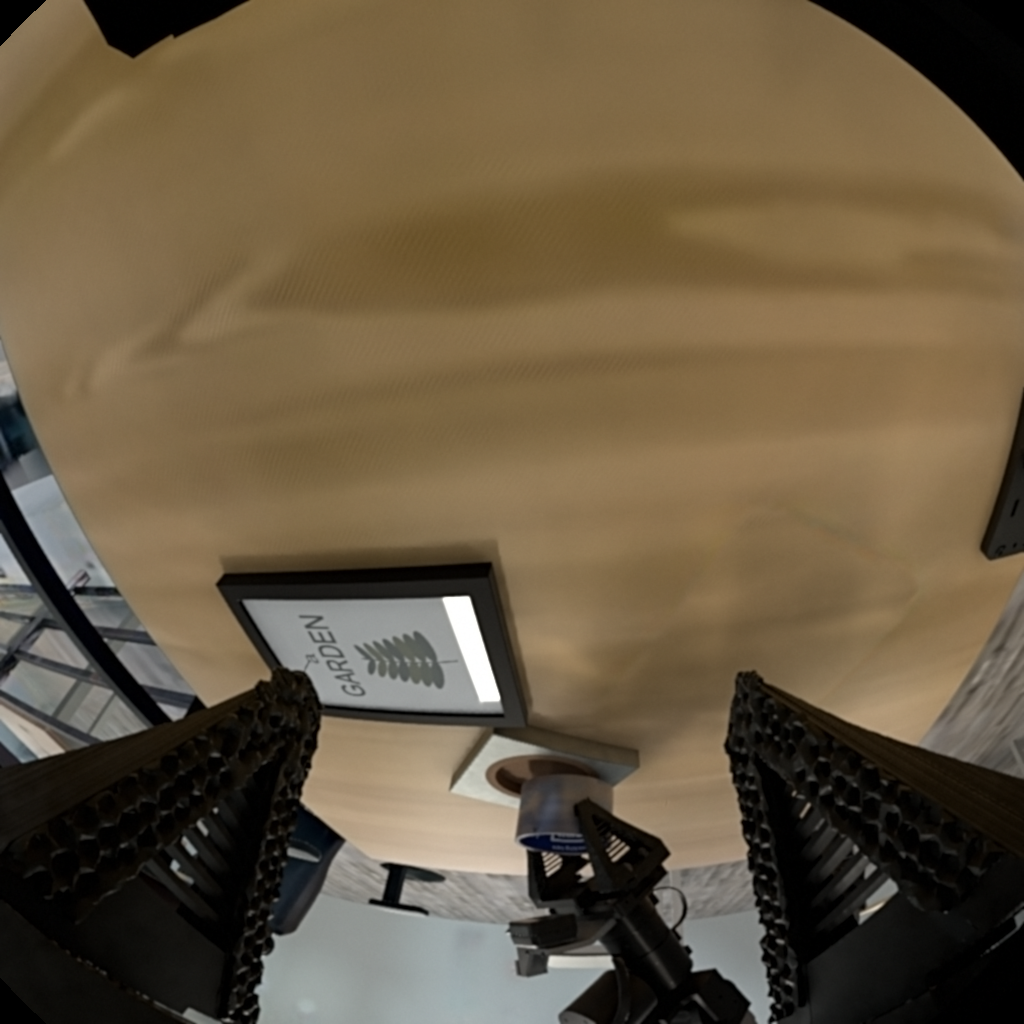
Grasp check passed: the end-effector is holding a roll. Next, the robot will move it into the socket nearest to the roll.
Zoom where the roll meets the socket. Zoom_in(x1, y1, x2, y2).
zoom_in(440, 630, 710, 900)
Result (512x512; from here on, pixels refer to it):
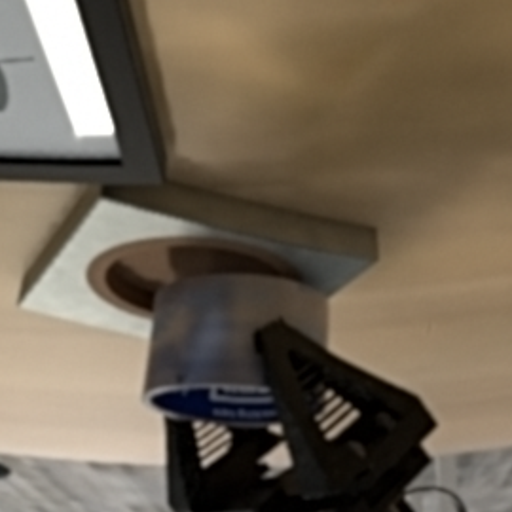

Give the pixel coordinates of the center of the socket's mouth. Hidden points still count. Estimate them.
[194, 285]

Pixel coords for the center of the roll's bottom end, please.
[242, 305]

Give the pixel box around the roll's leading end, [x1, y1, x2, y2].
[155, 274, 329, 331]

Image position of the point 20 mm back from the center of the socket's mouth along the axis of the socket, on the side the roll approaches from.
[191, 322]

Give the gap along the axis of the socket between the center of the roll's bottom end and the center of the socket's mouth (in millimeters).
4.5 mm

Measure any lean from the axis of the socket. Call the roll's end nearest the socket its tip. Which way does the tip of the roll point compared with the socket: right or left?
Right

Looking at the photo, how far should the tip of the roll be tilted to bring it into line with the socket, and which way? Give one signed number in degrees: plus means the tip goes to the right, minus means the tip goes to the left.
-2.1°

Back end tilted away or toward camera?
away

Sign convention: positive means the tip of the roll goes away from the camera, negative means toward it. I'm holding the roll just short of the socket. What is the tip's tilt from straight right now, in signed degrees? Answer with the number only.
-4.1

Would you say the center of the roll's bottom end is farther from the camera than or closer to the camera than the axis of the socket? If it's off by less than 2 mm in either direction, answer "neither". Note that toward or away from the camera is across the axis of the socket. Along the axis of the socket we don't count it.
Farther

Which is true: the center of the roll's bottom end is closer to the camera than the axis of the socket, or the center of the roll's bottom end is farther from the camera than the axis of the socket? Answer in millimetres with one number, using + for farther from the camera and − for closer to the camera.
12.0

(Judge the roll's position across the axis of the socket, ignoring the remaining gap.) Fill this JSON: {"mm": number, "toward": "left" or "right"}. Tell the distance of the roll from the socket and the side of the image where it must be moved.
{"mm": 23.2, "toward": "left"}

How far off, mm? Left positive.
-23.2 mm
